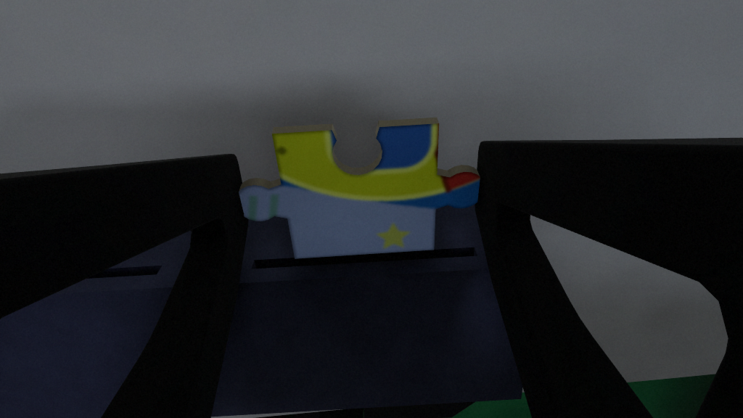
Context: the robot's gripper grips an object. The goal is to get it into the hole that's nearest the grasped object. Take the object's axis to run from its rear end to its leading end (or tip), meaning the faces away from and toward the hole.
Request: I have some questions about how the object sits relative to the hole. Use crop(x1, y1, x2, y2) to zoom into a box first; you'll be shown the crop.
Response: crop(160, 0, 550, 390)
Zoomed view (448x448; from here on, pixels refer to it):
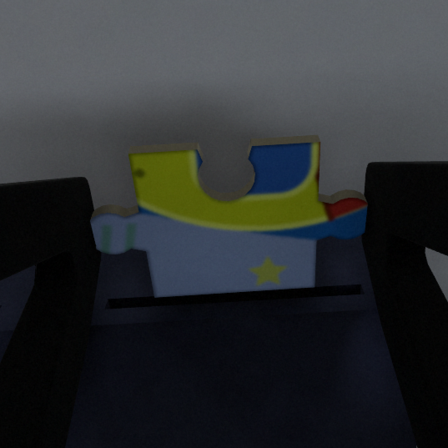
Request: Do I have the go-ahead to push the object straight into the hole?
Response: Not yet. Tilt the object's rear end 6.7° away from the viewer, pivoting on its leading end. Move the object 1.8 mm away from the viewer. Then push it straight in.
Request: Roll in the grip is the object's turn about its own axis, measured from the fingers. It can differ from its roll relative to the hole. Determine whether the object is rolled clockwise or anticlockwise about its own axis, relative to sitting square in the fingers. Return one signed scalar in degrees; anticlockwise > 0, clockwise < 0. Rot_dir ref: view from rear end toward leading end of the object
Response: 0.8
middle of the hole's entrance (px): (234, 296)
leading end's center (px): (234, 287)
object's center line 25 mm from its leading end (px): (225, 164)
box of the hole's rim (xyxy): [104, 284, 364, 309]
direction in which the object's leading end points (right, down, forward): [0.05, 0.82, 0.57]
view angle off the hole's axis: 55.9°
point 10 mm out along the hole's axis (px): (231, 250)
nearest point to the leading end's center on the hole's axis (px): (233, 282)
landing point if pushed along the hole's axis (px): (235, 302)
